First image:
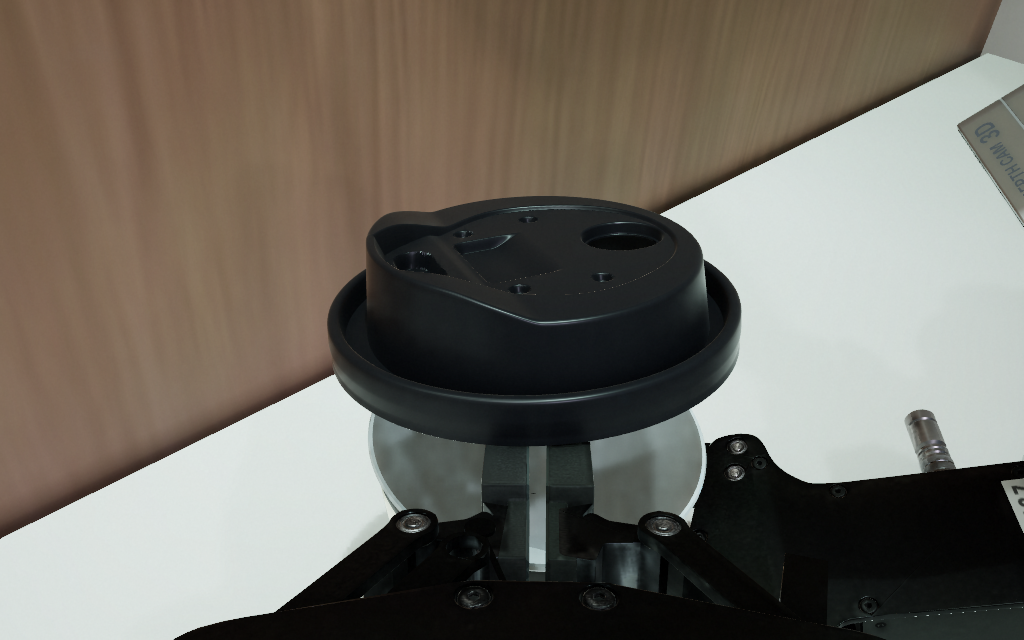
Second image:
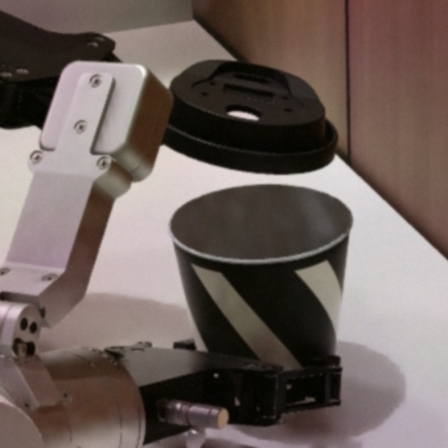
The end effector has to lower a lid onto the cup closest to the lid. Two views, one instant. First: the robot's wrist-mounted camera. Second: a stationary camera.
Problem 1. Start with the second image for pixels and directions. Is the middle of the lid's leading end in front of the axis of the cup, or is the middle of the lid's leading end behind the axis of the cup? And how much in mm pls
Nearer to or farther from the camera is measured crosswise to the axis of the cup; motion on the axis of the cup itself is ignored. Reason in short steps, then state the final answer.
The second image: leading end at (241, 136), cup at (260, 220)
The first image: leading end at (533, 332), cup at (538, 428)
Let g be the gap along the axis, d the offset away from the second image's camera, and s the offset to the right in the second image
s ≈ -7.0 mm
In the second image it looks 39.4 mm out along the axis: 0.91 g + 0.41 d = 39.4
In the first image it looks -3.5 mm across the axis (right is positive): -0.84 d - 0.54 s = -3.5
Solving: g = 39.4 mm, d = 8.7 mm
=> behind, 8.7 mm

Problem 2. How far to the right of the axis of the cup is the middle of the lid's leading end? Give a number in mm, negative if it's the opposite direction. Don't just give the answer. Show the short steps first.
Leading end at (241, 136), cup at (260, 220)
Gap along the axis ≈ 39.4 mm
Pushed straight on, it lands at (245, 213)
Its miss has a component of 14.8 px to the left
Scale that way ≈ 2.1 px/mm
Offset = 14.8 / 2.1 = 7.0 mm
=> -7.0

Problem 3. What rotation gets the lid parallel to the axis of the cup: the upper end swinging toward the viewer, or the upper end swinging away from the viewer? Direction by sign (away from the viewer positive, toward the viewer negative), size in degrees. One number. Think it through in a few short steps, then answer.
If it were straight, the lid would be seen about 69° from end-on
It's seen about 70° from end-on
Its upper end leans 70 - 69 = 1° away from the viewer, so its leading end points toward the viewer
=> -1
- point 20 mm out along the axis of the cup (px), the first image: (545, 369)
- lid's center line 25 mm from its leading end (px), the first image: (529, 226)
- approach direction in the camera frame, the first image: [-0.07, 0.80, 0.60]
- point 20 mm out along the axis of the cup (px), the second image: (258, 181)
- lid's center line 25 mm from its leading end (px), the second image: (250, 85)
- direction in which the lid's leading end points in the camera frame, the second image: [-0.19, 0.89, 0.41]
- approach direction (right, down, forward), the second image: [0.02, 0.90, 0.44]
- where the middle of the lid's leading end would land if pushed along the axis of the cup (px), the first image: (520, 455)

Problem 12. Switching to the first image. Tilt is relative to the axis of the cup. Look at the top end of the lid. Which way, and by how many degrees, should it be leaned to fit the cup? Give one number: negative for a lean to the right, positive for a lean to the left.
-7°

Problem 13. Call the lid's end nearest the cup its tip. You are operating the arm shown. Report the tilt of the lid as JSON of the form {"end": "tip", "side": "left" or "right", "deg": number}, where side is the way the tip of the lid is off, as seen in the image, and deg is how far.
{"end": "tip", "side": "right", "deg": 7}

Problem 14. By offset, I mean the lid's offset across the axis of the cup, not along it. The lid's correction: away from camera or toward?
Away from the camera.

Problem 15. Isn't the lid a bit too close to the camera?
Yes
